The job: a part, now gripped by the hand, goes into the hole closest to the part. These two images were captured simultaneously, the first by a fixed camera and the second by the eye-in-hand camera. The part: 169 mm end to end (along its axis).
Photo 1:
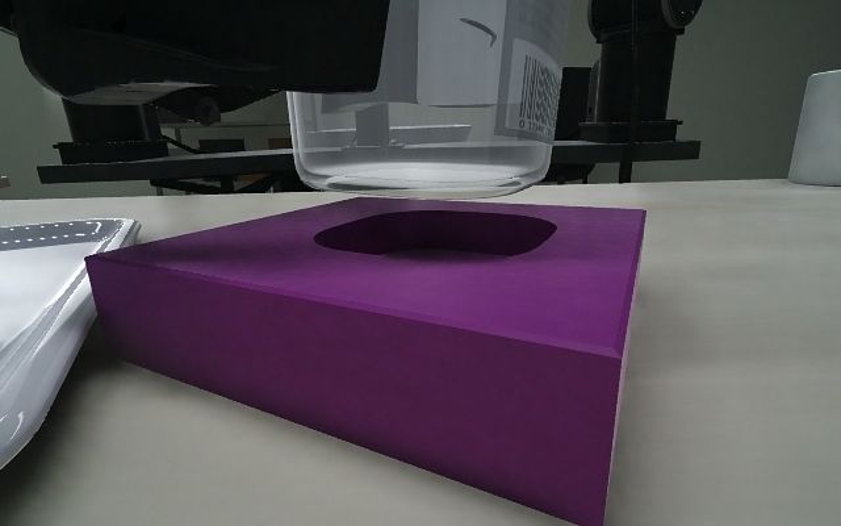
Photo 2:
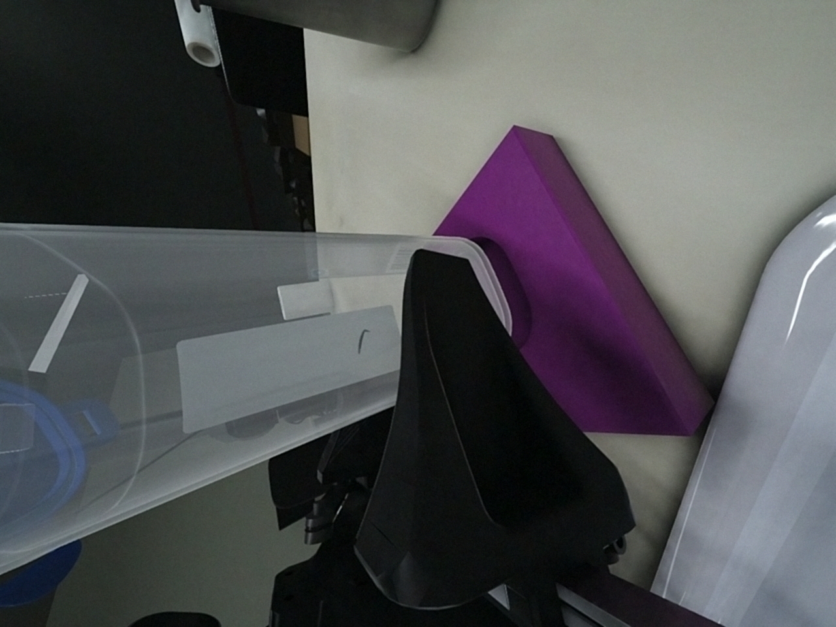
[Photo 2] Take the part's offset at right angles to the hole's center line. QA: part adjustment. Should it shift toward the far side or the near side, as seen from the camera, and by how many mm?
Far side, 4.2 mm

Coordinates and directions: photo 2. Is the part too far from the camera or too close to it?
Too close to the camera, by 4.2 mm.

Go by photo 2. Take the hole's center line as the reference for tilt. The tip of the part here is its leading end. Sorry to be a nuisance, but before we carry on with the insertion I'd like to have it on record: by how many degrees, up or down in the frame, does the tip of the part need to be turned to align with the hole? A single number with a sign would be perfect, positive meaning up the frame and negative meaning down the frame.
+1.9°

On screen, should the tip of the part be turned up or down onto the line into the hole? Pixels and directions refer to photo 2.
up
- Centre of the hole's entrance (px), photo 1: [438, 229]
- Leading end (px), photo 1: [426, 183]
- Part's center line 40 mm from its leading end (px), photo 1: [427, 19]
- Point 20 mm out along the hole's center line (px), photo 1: [436, 157]
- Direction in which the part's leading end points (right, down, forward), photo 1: [-0.01, 0.96, 0.29]
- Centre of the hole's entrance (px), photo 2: [474, 303]
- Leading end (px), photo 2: [461, 307]
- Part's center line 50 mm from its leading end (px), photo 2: [365, 326]
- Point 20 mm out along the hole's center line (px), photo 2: [445, 310]
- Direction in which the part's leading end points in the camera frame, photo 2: [0.86, -0.16, 0.49]
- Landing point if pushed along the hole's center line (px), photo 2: [480, 303]
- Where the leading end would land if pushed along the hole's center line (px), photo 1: [427, 231]
